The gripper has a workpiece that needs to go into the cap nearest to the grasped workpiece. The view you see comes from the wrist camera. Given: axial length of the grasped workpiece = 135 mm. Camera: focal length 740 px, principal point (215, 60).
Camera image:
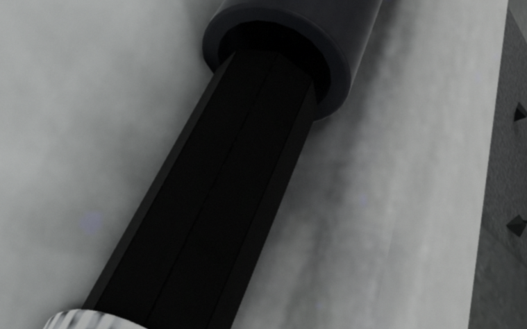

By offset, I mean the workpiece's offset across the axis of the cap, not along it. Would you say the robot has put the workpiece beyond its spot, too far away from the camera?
Yes
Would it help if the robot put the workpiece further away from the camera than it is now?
No
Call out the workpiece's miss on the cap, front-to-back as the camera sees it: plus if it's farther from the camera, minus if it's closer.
+1.6 mm
